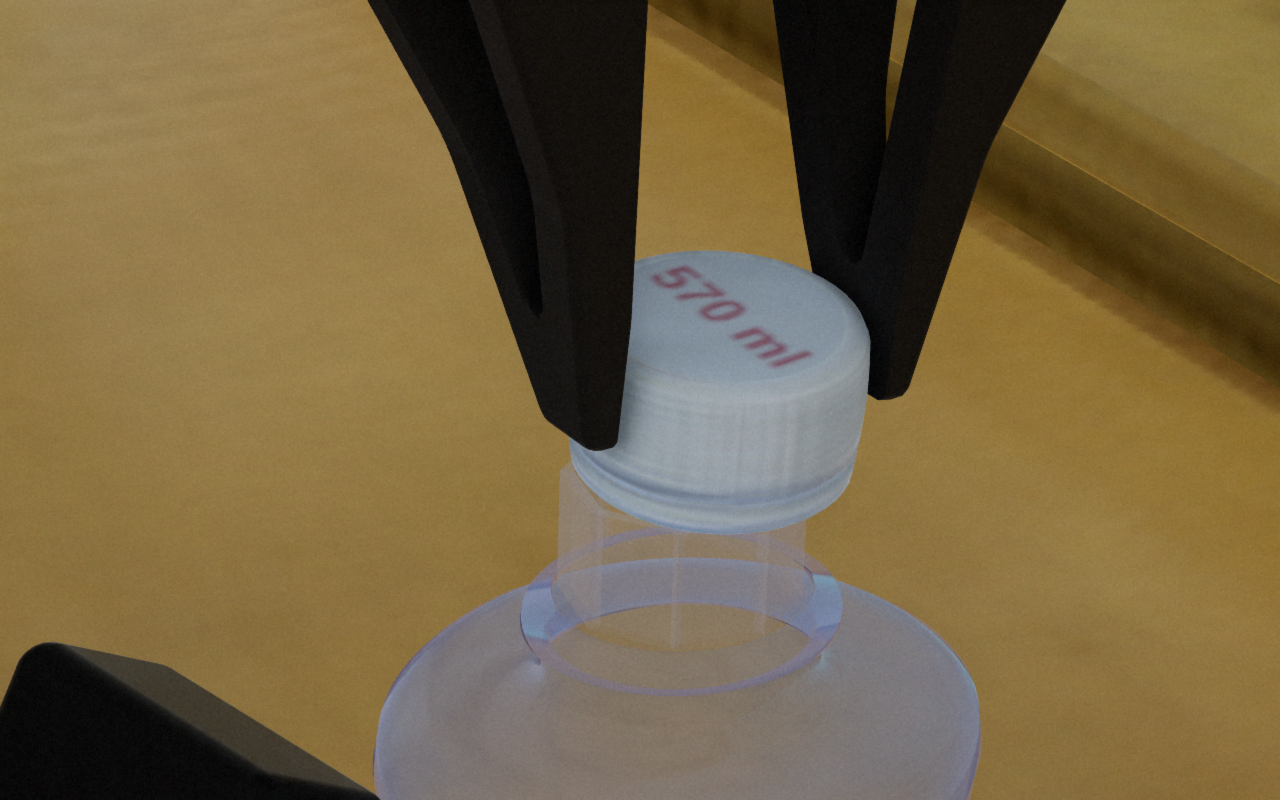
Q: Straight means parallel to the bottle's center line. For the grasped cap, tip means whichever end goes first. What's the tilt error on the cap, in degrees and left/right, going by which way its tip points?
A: 2° left

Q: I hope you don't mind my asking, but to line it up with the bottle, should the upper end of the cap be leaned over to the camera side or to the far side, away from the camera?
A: Far side

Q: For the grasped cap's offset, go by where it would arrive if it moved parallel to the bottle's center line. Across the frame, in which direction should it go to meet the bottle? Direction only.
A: left
